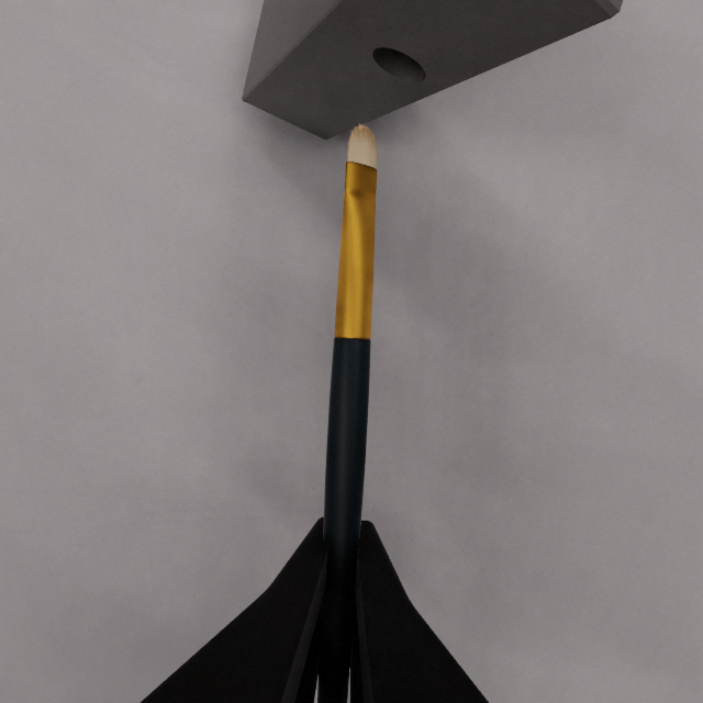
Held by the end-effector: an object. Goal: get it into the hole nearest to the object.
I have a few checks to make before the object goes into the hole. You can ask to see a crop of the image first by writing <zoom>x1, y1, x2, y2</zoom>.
<zoom>240, 20, 520, 300</zoom>
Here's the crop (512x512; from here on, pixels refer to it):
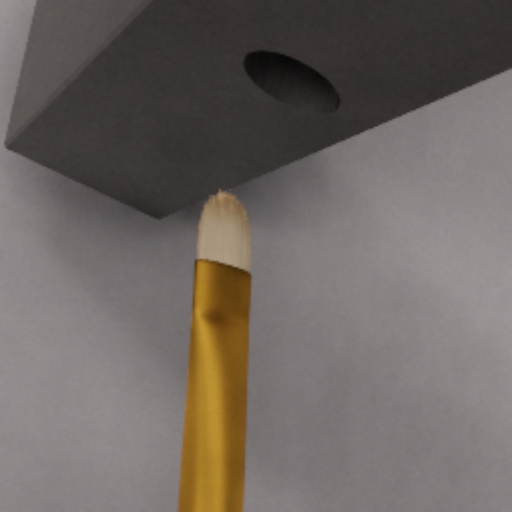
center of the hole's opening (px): (292, 83)
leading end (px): (228, 190)
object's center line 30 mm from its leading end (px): (213, 469)
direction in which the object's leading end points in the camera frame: [0.05, -1.00, -0.05]
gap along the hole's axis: 11 mm
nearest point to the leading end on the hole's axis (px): (263, 193)
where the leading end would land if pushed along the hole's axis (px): (256, 83)

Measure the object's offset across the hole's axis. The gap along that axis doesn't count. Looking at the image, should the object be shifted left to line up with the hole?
No

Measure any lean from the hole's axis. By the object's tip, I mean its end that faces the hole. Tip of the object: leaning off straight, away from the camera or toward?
Away

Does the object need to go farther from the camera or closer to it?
Closer to the camera, by 2 mm.

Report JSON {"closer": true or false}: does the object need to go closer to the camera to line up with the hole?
{"closer": true}

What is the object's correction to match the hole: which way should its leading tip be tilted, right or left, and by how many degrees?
Right, 11.8 degrees

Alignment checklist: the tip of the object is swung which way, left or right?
left
